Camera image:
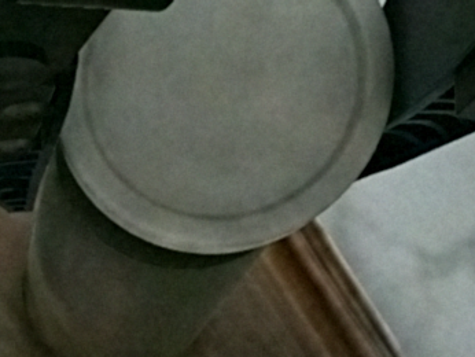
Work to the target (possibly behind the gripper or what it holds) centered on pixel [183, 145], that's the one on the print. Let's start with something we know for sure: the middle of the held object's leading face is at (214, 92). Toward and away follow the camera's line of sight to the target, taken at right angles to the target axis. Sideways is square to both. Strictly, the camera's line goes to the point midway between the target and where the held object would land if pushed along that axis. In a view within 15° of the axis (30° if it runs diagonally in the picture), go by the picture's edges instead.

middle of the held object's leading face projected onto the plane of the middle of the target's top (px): (177, 162)

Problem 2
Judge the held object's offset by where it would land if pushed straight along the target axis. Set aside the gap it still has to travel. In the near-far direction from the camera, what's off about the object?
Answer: It's too near the camera.

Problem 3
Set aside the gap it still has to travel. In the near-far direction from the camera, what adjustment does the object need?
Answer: Move it farther from the camera.

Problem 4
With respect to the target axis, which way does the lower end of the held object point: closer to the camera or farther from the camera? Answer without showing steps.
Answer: farther
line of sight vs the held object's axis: 22°
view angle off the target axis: 22°
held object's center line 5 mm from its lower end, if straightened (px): (223, 75)
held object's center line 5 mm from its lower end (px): (223, 77)
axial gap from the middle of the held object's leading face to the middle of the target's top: 26.0 mm
